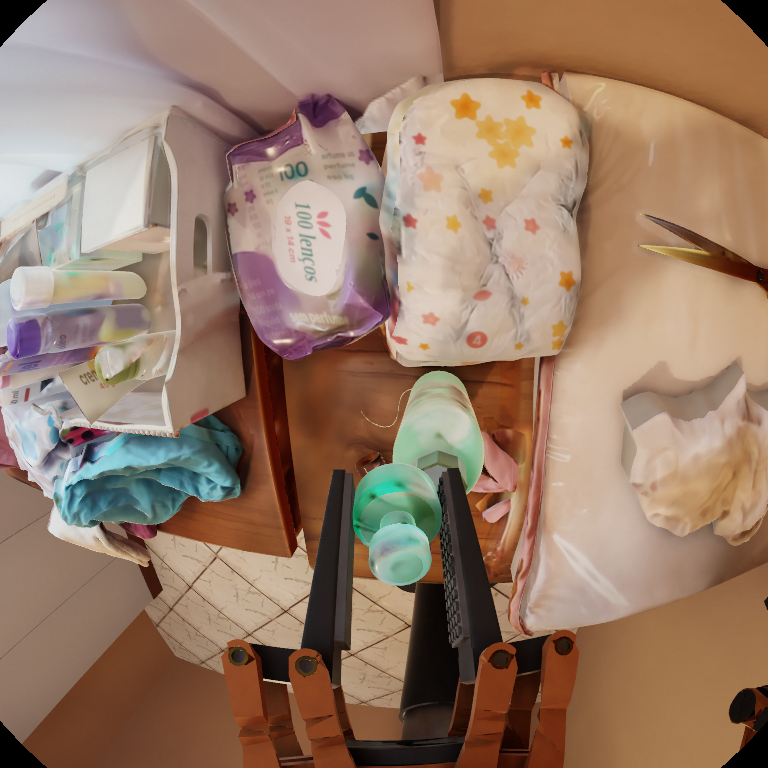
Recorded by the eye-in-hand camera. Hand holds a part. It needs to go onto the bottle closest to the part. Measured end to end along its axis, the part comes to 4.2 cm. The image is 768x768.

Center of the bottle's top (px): (438, 488)
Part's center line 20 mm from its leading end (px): (397, 527)
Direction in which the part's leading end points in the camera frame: [-0.01, -0.21, 0.98]
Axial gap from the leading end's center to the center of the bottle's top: 26 mm
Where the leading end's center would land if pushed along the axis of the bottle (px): (402, 471)

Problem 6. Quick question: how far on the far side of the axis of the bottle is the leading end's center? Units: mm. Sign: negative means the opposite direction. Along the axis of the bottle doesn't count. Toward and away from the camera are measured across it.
-7

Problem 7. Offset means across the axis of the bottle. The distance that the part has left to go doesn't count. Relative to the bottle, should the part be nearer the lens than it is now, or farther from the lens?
Farther

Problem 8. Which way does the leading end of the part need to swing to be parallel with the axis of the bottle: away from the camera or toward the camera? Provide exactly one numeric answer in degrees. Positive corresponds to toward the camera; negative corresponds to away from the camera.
0.9

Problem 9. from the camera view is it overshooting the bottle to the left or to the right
to the left

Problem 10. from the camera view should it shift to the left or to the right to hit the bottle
to the right
